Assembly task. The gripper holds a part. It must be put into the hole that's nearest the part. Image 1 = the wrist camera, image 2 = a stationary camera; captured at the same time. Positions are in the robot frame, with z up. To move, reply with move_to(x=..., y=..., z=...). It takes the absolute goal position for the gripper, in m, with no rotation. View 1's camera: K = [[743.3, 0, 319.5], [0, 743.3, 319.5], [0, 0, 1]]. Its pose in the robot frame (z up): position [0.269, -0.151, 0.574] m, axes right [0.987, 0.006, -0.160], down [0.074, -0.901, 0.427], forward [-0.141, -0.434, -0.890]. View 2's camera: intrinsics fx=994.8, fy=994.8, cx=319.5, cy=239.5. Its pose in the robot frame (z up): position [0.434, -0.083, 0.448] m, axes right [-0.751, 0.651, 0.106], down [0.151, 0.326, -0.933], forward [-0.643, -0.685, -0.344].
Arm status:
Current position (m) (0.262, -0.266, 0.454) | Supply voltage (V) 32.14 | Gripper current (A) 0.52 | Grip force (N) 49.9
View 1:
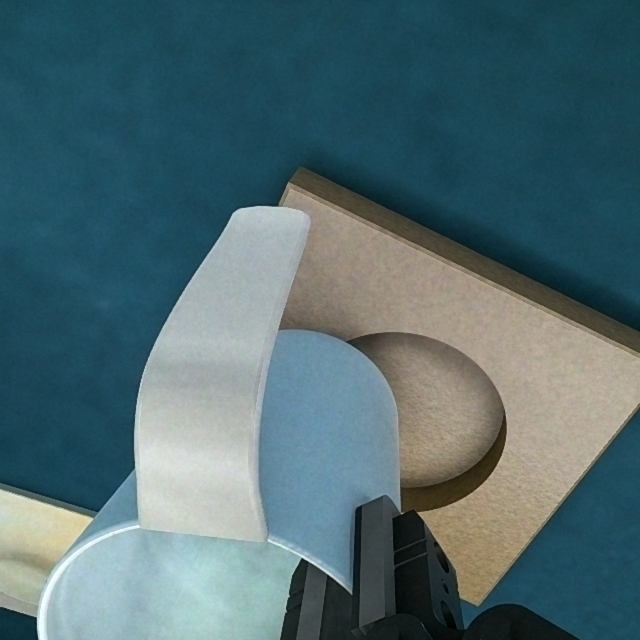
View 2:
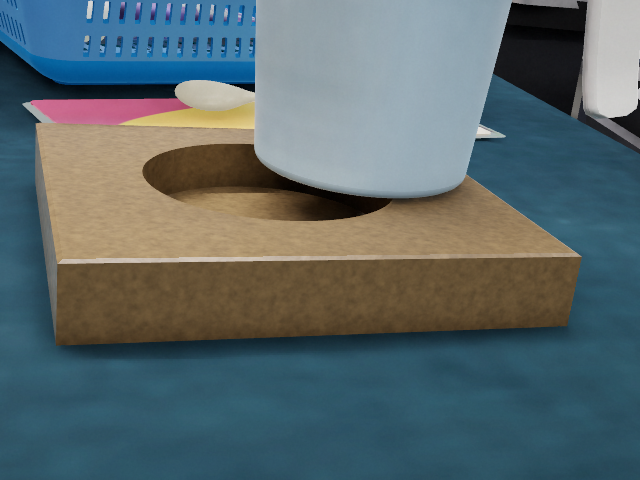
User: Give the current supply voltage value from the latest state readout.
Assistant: 32.14 V
